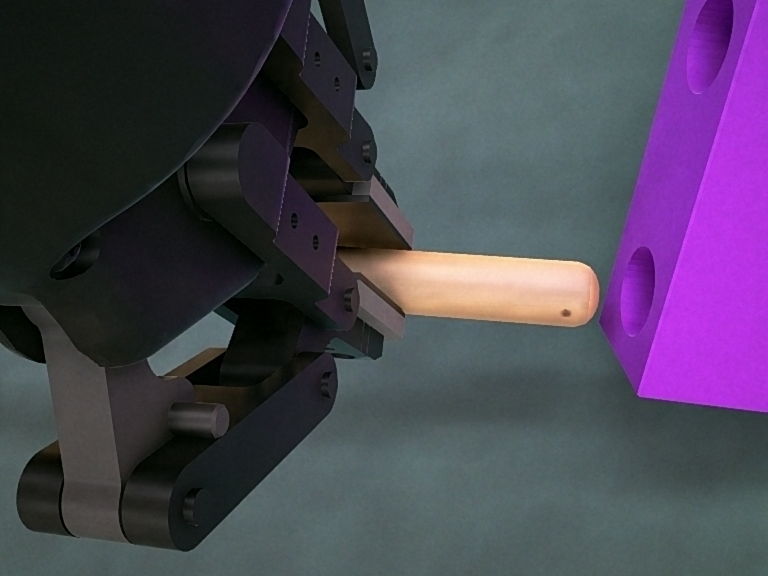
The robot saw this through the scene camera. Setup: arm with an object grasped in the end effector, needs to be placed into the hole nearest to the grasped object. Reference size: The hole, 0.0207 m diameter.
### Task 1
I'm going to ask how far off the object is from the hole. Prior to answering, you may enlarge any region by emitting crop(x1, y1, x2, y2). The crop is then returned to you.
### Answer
crop(408, 80, 768, 440)
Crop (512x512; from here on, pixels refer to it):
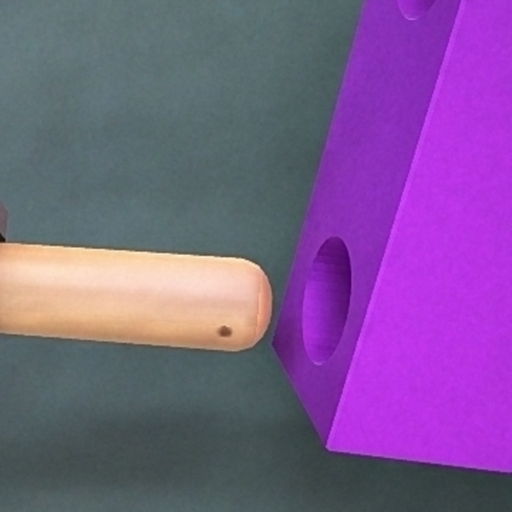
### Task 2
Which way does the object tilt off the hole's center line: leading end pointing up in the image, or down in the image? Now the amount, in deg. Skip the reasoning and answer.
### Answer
up, 3°
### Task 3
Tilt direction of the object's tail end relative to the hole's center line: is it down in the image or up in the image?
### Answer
down
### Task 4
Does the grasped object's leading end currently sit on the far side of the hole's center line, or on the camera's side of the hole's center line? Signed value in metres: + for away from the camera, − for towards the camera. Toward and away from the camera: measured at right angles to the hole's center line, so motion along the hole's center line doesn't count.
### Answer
0.0086
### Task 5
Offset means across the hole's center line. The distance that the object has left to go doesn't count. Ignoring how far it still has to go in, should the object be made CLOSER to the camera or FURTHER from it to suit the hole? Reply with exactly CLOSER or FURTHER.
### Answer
CLOSER
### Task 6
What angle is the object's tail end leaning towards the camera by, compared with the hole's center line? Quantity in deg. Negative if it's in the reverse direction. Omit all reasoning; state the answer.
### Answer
-12
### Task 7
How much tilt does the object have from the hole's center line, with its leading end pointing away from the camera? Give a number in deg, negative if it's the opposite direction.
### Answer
-12
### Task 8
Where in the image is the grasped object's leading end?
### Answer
(270, 307)
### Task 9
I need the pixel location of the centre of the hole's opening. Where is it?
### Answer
(325, 300)
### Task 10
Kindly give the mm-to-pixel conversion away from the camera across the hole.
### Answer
2.2
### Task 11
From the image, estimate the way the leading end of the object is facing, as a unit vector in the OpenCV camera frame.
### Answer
[0.99, 0.07, -0.14]
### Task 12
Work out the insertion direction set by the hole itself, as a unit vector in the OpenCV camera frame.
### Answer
[0.99, 0.13, 0.07]
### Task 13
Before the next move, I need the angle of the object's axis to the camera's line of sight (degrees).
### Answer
84°
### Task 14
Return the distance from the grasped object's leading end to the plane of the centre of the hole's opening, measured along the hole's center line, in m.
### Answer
0.0060 m
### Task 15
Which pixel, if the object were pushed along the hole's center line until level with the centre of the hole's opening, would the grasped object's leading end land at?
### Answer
(305, 311)
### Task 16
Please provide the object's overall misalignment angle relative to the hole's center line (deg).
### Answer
12°
